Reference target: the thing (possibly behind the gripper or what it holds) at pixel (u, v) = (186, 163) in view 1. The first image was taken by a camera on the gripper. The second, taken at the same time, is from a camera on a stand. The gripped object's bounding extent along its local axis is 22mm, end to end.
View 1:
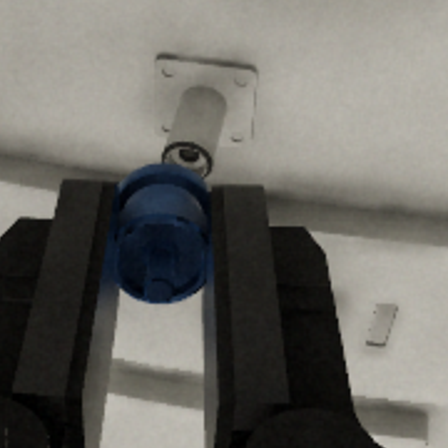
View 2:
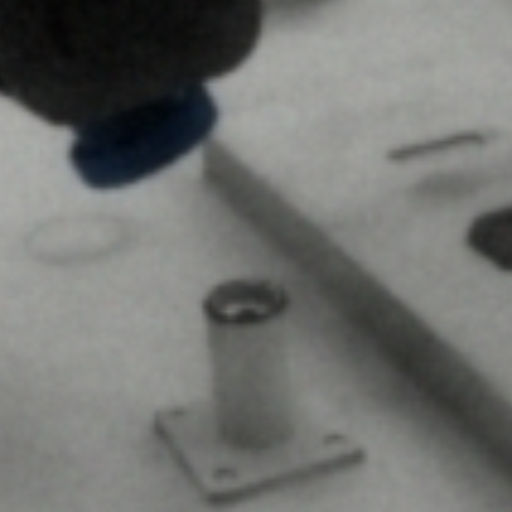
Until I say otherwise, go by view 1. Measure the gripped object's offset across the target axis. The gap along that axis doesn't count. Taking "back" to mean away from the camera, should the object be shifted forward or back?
back

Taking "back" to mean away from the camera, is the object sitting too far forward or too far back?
too far forward

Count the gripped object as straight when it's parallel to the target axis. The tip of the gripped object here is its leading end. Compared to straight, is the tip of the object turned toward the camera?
No

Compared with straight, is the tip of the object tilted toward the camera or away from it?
The tip is tilted 20° away from the camera.

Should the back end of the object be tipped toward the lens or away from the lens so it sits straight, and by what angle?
Away from the lens, 20°

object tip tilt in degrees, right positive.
-6
